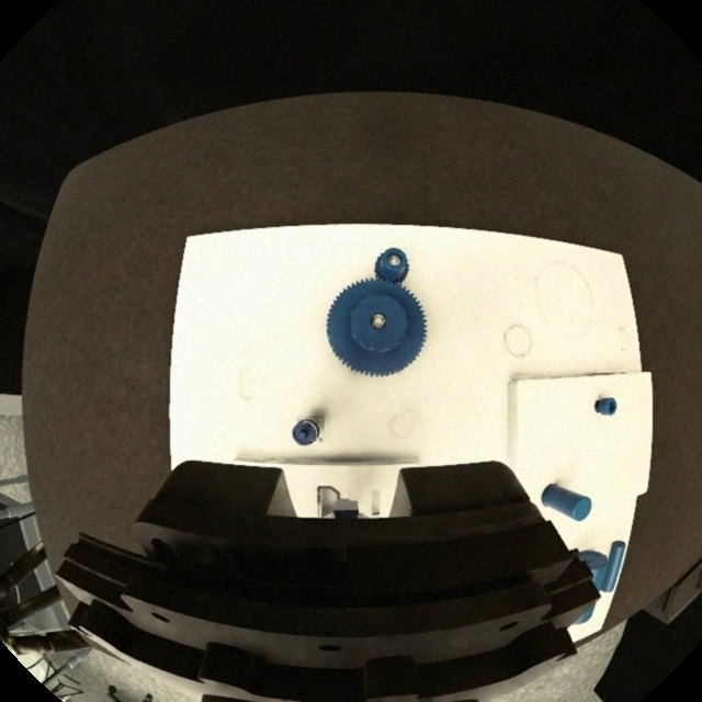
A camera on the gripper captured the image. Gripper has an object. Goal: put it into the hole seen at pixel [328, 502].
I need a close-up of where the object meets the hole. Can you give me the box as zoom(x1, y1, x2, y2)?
zoom(300, 450, 410, 560)
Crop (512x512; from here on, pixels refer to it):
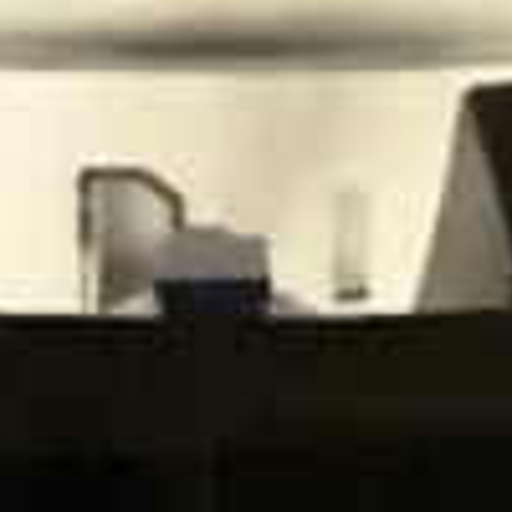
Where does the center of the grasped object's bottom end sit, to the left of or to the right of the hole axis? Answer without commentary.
Right
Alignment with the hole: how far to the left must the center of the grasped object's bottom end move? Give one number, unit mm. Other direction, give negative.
+11.1
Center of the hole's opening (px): [131, 245]
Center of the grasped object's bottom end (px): [215, 291]
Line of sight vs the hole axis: 20°
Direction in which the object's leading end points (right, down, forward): [-0.01, 0.17, 0.99]
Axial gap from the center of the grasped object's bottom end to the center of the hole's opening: 17.6 mm
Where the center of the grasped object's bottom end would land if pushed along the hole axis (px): [218, 244]
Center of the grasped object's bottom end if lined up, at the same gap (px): [121, 292]
